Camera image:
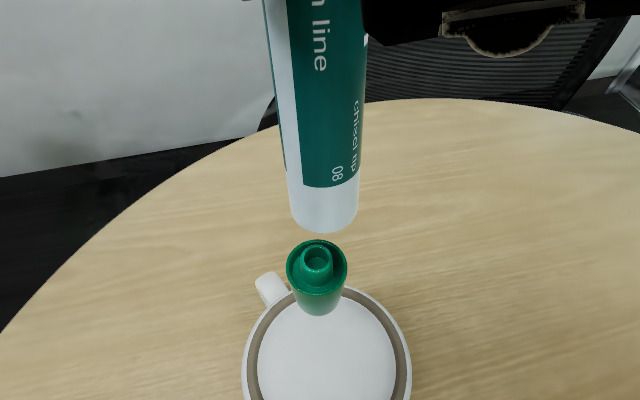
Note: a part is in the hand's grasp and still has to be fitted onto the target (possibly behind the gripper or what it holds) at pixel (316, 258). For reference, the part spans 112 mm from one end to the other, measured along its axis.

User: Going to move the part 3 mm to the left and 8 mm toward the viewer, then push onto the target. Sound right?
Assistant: No. Tilt the part's top 4° toward the viewer, pivoting on its lower end. Then make that move, and push it straight on.
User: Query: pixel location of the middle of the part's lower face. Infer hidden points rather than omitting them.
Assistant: [324, 206]
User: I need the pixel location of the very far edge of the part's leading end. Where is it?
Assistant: [323, 182]
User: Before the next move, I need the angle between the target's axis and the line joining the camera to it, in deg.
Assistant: 27°
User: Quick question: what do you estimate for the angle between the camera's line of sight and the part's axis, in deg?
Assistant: 39°
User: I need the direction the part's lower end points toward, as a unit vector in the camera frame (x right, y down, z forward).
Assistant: [0.03, 0.64, 0.77]
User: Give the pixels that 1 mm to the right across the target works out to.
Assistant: 3.5
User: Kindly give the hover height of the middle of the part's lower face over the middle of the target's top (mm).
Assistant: 14 mm
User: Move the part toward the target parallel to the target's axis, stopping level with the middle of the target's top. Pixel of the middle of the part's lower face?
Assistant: [324, 233]
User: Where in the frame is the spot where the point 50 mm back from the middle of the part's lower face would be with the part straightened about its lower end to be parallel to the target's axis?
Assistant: [323, 27]
